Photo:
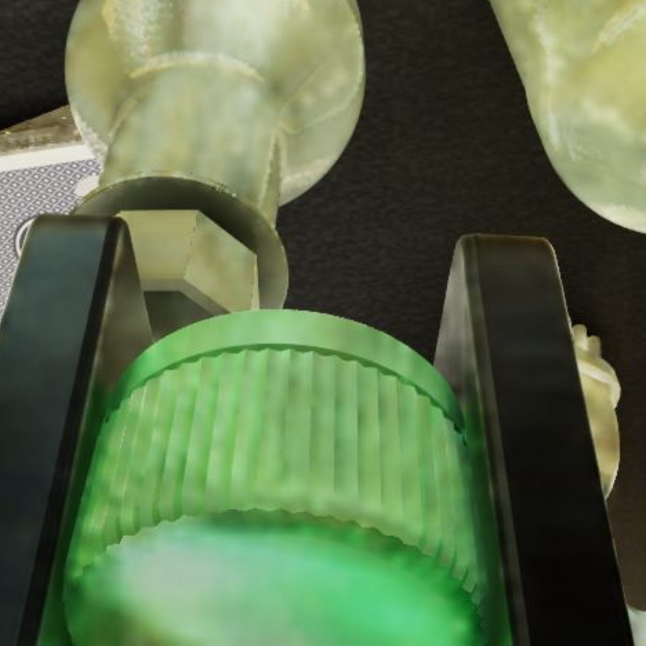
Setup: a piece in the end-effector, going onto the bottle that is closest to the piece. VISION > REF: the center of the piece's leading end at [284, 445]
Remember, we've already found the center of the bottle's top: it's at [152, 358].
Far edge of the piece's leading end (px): [260, 552]
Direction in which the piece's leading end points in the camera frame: [0.05, -0.60, 0.80]
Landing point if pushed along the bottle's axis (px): [293, 264]
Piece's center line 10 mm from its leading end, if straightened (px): [279, 561]
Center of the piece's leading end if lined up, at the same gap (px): [110, 544]
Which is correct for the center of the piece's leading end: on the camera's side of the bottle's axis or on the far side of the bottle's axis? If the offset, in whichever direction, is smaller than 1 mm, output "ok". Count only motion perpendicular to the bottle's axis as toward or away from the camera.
Camera's side
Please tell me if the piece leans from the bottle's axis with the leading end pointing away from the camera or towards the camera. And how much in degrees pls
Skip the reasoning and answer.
2° towards
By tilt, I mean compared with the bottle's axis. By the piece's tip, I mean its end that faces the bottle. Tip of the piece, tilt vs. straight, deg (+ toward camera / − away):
2°
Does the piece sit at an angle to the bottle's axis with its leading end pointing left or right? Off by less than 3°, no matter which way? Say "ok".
ok
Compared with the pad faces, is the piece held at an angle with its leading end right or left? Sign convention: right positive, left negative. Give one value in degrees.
0
